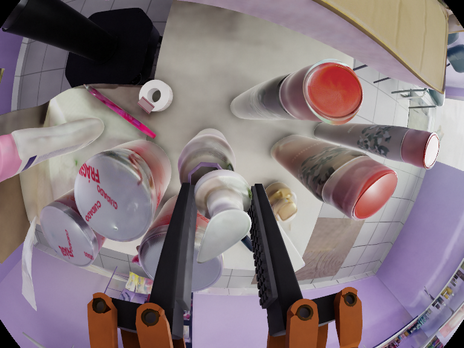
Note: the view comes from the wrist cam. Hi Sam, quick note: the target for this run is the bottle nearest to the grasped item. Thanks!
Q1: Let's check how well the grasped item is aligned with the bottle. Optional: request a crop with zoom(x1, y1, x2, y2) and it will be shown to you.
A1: zoom(150, 150, 270, 270)
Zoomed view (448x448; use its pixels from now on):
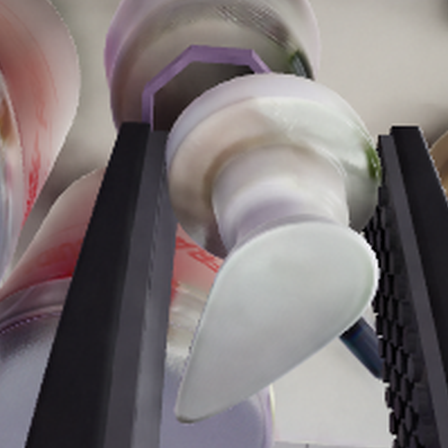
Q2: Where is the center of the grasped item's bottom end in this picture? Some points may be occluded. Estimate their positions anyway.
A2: [267, 162]
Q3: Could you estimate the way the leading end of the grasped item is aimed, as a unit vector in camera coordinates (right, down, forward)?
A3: [-0.11, -0.48, 0.87]
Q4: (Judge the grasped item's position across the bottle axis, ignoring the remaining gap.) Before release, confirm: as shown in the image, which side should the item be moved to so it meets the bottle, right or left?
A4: Left
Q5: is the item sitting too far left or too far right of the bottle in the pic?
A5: too far right
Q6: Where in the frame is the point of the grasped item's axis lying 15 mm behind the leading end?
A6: [275, 226]
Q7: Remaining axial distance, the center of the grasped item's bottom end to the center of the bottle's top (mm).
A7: 11.6 mm
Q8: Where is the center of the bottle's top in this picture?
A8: [215, 126]
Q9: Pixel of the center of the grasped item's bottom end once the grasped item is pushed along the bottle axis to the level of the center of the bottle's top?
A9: [263, 134]
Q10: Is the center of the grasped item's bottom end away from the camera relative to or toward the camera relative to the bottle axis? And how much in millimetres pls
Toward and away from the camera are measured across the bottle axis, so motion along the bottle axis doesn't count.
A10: 1.9 mm away
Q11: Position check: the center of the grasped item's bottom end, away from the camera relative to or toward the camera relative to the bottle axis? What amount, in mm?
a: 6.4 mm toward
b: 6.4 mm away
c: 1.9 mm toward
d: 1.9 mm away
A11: d
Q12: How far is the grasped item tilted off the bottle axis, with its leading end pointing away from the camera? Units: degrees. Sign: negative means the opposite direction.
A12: -11
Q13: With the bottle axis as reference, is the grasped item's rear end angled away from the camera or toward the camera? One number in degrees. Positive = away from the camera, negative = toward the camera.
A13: 11
